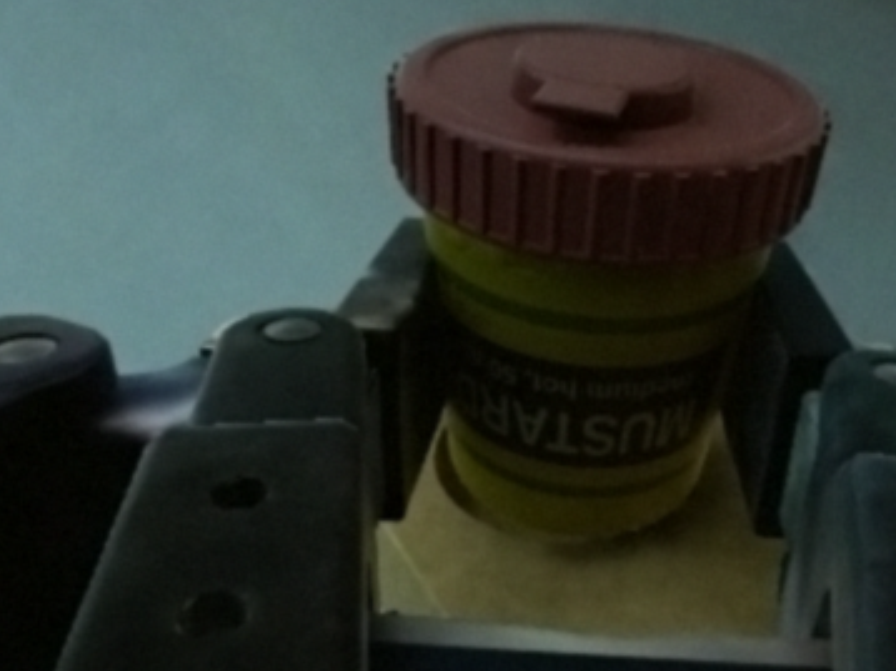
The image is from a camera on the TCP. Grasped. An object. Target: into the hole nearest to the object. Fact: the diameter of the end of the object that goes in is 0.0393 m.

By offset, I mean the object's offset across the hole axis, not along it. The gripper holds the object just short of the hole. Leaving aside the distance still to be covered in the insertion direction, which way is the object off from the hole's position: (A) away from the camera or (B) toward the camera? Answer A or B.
B
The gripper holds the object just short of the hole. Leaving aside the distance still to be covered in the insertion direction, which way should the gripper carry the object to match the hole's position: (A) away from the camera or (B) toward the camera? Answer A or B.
A
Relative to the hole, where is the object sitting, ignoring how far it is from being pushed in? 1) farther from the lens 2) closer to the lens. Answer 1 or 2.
2
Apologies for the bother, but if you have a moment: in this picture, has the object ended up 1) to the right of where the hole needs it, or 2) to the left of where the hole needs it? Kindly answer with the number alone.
1
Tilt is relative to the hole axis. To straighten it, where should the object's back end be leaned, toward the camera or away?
It should be leaned away from the camera.
